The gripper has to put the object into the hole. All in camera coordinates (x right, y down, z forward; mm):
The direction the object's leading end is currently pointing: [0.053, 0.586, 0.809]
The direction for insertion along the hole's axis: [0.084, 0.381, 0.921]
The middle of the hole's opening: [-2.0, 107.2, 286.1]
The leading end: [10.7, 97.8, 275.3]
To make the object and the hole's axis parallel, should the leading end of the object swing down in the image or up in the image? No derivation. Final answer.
Up
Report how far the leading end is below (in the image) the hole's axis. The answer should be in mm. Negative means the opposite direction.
-4.5
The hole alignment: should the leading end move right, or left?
Left
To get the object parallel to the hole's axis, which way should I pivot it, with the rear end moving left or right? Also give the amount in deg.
Left, 1.6 degrees
